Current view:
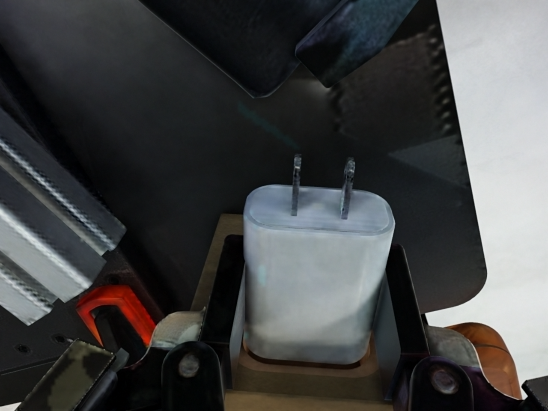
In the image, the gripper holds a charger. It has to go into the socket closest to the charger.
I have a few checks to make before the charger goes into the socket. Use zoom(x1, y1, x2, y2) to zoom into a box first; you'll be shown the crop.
zoom(120, 70, 440, 390)
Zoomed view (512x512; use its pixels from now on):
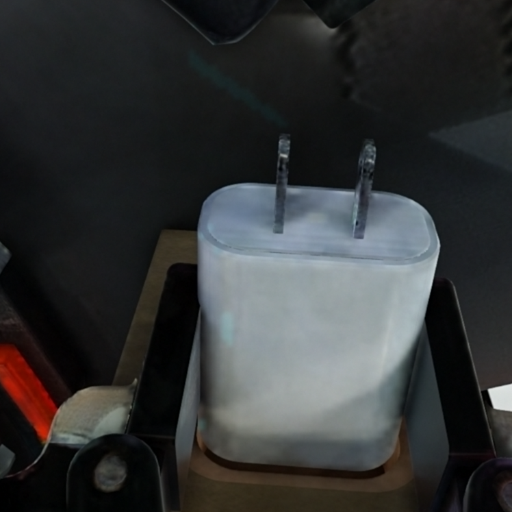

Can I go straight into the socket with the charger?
Yes. It's lined up and straight, so guide it straight in.
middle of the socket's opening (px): (297,424)
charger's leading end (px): (296,420)
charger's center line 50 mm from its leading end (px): (319,205)
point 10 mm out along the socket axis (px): (301,388)
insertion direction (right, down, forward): [-0.03, 0.86, 0.51]
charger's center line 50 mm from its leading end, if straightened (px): (315,203)
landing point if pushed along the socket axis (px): (296,424)
